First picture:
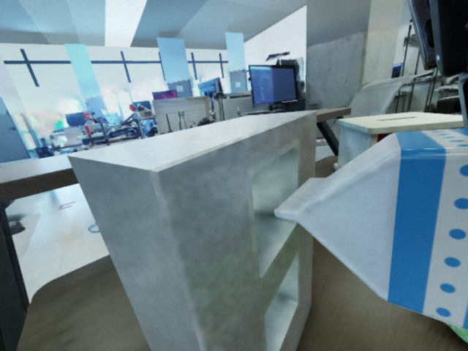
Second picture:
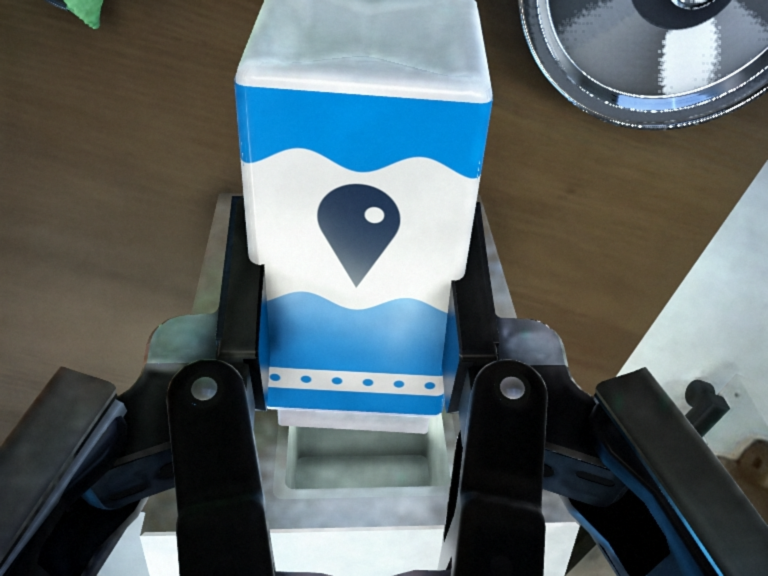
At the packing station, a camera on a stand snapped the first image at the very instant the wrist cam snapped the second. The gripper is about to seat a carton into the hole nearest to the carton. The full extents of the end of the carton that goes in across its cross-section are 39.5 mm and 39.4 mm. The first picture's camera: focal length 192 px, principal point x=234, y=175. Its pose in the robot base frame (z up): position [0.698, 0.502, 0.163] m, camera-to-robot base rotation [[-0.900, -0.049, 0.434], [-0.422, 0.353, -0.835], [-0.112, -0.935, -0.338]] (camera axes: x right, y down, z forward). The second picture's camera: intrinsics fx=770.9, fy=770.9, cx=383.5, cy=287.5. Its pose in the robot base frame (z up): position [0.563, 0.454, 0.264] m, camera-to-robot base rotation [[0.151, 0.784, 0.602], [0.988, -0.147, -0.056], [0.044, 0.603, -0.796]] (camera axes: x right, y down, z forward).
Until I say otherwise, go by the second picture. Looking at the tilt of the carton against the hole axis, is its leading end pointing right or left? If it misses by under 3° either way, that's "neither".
neither

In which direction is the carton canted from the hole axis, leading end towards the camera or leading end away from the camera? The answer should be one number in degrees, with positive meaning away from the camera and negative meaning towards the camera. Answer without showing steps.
4.1

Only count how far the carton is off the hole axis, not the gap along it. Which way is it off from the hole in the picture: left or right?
Left

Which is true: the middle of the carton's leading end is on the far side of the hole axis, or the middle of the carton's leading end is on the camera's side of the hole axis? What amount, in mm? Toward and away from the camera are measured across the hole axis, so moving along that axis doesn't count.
4.6 mm to the camera's side

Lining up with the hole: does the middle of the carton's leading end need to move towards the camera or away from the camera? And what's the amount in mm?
4.6 mm away

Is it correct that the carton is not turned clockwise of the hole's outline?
No

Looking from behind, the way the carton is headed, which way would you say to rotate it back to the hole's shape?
Counterclockwise.

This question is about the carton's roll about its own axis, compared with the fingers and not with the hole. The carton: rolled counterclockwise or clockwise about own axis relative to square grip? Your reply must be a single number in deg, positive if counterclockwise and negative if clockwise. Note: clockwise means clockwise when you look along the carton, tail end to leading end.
-4.5
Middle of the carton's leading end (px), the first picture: x=294, y=193
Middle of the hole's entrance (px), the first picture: x=281, y=205
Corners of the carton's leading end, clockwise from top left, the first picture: x=273, y=208, x=308, y=177, x=309, y=183, x=273, y=217
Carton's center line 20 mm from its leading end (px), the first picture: x=352, y=200
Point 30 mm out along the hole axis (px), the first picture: x=370, y=224
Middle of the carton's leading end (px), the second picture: x=353, y=427
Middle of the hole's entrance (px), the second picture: x=366, y=425
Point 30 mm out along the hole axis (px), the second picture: x=369, y=340
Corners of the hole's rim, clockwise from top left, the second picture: x=291, y=372, x=435, y=371, x=452, y=486, x=284, y=489
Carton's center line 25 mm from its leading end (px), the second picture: x=355, y=359
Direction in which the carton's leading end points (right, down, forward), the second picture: [-0.05, 0.75, 0.66]
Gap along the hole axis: 4.3 mm
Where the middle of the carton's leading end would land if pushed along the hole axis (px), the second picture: x=352, y=438
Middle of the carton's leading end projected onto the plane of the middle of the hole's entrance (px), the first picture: x=284, y=191

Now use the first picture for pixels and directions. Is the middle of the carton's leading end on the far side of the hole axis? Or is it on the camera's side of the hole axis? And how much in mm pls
0.9 mm to the far side
